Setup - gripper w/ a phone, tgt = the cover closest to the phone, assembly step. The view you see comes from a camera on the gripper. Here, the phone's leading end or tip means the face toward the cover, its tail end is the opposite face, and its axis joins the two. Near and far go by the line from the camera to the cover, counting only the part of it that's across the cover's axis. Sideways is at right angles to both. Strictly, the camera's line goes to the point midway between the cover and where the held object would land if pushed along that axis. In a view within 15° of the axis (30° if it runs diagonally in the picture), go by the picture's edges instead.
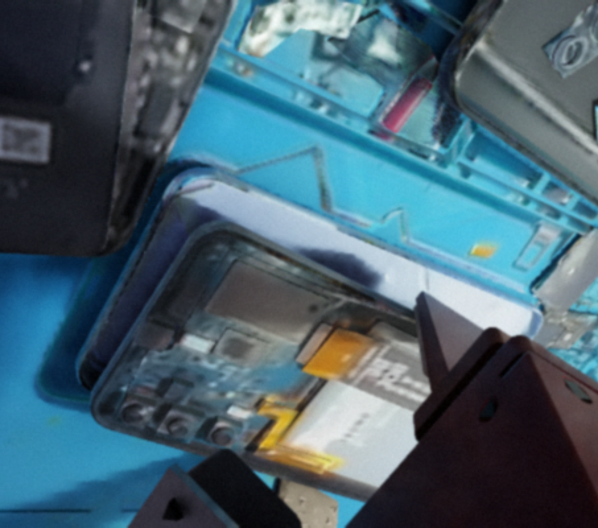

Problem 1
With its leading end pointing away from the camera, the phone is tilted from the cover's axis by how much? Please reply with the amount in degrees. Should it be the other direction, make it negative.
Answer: 8
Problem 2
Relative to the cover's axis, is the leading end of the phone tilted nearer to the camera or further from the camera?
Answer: Further
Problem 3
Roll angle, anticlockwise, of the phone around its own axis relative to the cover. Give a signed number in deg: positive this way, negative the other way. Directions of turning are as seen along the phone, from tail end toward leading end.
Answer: -1
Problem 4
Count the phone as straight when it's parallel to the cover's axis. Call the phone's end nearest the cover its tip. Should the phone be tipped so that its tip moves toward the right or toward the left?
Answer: Its tip should move toward the left.
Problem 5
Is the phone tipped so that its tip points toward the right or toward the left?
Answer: Its tip points toward the right.
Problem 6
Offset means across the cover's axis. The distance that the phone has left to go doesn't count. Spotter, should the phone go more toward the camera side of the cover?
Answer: Yes
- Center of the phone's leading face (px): (370, 402)
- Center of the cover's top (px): (351, 346)
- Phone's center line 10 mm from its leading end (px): (378, 424)
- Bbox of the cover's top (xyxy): [62, 161, 553, 449]
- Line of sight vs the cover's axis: 49 deg
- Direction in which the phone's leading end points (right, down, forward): [-0.22, -0.52, 0.82]
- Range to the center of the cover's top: 21.7 cm
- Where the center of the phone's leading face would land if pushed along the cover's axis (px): (347, 363)
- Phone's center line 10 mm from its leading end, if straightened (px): (384, 424)
